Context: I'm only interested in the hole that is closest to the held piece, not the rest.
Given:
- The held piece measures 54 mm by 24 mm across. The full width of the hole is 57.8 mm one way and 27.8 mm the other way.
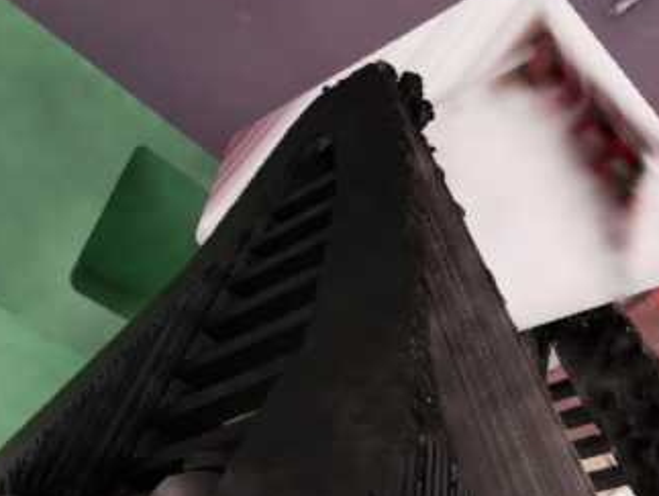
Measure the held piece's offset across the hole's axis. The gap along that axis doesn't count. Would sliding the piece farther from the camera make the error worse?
Yes

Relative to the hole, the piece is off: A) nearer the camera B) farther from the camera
B

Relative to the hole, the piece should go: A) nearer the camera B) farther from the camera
A

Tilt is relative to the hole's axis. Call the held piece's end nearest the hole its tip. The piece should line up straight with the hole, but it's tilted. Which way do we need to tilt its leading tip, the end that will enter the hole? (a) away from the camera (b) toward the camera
b
